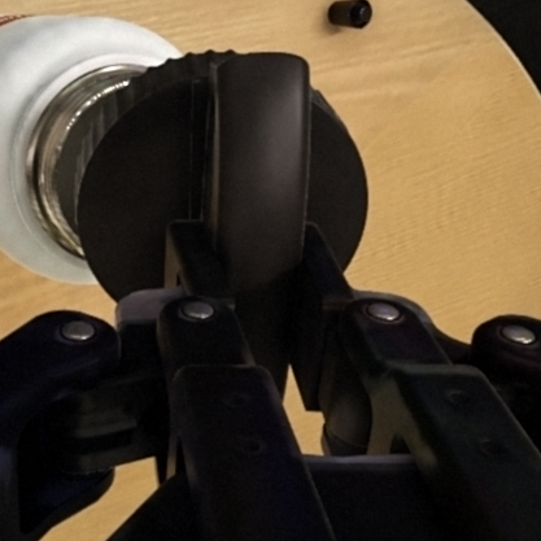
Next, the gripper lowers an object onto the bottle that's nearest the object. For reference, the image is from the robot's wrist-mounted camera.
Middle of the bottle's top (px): [142, 175]
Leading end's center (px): [212, 183]
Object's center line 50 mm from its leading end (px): [242, 279]
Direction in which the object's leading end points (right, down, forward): [-0.03, -0.45, 0.89]
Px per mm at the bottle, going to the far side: 3.0
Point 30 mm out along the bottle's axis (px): [188, 195]
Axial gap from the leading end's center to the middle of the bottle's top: 43 mm
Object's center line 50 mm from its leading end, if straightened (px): [332, 229]
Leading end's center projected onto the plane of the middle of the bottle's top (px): [143, 157]
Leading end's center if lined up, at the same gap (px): [210, 205]
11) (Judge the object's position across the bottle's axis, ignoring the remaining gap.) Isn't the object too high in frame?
Yes
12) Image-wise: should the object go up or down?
Down
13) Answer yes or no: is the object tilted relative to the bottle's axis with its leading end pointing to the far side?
Yes
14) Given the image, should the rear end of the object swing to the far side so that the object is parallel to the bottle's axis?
Yes
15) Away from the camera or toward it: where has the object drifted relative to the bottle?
Toward it
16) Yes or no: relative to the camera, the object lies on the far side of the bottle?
No
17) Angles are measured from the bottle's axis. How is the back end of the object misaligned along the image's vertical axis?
Tilted down
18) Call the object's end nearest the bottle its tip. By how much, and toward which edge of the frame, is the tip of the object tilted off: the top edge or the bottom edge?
19° toward the top edge
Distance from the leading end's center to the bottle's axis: 6 mm
